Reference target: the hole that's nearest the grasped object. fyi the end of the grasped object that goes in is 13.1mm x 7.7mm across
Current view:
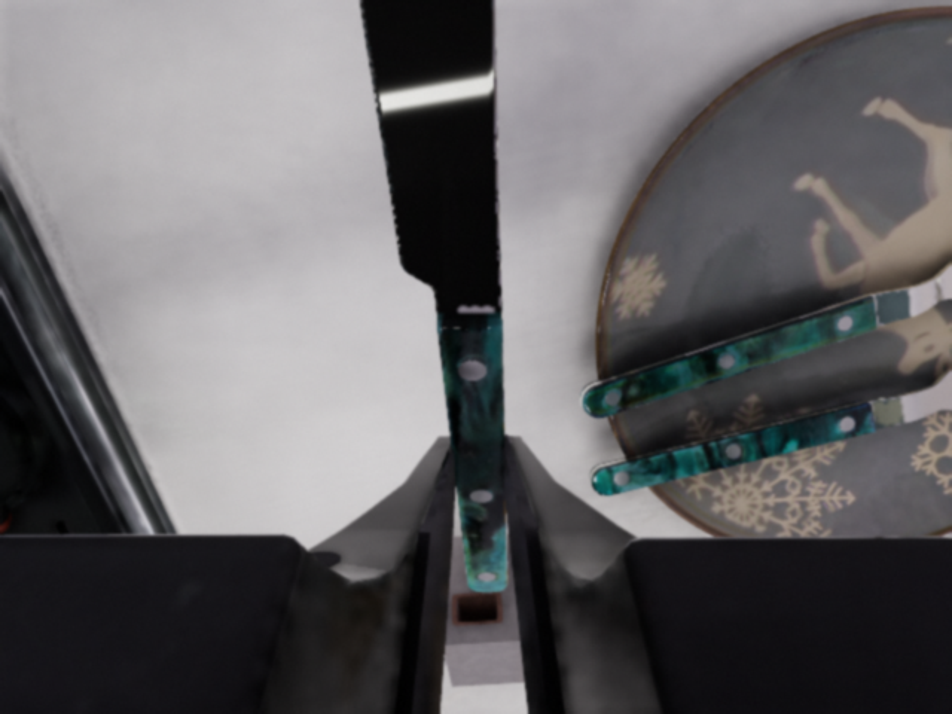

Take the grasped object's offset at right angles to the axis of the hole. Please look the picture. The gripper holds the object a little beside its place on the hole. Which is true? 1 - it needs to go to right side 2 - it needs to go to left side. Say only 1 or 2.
2
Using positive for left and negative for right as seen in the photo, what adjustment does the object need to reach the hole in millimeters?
+4.6 mm
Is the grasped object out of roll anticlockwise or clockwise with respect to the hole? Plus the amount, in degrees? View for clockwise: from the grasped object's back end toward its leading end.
clockwise, 3°
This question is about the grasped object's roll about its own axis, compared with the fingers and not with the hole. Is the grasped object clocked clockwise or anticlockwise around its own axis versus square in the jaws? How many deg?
clockwise, 1°
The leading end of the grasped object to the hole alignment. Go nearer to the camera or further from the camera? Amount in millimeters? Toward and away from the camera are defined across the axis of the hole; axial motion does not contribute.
further, 1.9 mm
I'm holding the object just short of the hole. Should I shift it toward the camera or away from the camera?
I should shift it away from the camera.
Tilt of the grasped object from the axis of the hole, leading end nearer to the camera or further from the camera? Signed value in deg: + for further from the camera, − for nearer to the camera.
1
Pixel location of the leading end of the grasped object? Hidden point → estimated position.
(488, 582)
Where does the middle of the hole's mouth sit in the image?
(477, 608)
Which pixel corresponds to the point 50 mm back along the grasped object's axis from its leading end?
(482, 502)
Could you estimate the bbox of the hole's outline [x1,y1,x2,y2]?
[456, 594, 498, 622]
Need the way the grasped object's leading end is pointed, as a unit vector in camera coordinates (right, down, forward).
[0.04, 0.71, 0.70]
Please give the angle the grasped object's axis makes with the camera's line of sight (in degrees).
24°
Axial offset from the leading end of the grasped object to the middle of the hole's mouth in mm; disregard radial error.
24.0 mm
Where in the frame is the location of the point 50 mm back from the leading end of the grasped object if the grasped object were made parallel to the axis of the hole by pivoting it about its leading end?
(482, 501)
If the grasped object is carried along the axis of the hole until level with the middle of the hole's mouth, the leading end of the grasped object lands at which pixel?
(490, 612)
